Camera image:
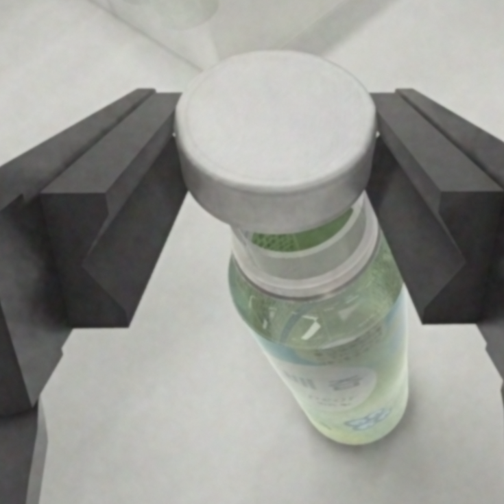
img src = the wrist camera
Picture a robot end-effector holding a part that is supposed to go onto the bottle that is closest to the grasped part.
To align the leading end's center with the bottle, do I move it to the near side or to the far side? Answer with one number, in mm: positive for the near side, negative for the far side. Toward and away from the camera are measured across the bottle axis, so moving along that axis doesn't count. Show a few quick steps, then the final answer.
Leading end at (276, 156), bottle at (293, 197)
Gap along the axis ≈ 19.1 mm
Pushed straight on, it lands at (293, 207)
Its miss has a component of 9.2 px to the near side
Scale that way ≈ 3.2 px/mm
Offset = 9.2 / 3.2 = 2.9 mm
So: -2.9
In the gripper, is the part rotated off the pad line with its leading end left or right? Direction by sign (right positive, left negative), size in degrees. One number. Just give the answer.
0
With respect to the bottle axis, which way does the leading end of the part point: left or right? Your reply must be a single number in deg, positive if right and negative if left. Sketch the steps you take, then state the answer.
Leading end at (276, 156)
10 mm back along its center line: (276, 121)
If it were straight, that would be at (266, 123)
The difference has a component of 10.1 px right
At about 5.05 px/mm, that's 10.1 / 5.05 = 2.0 mm
Its back end leans asin(2.0 / 10) = 12° that way, so its leading end points left
So: -12
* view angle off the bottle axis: 38°
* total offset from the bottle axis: 3.0 mm
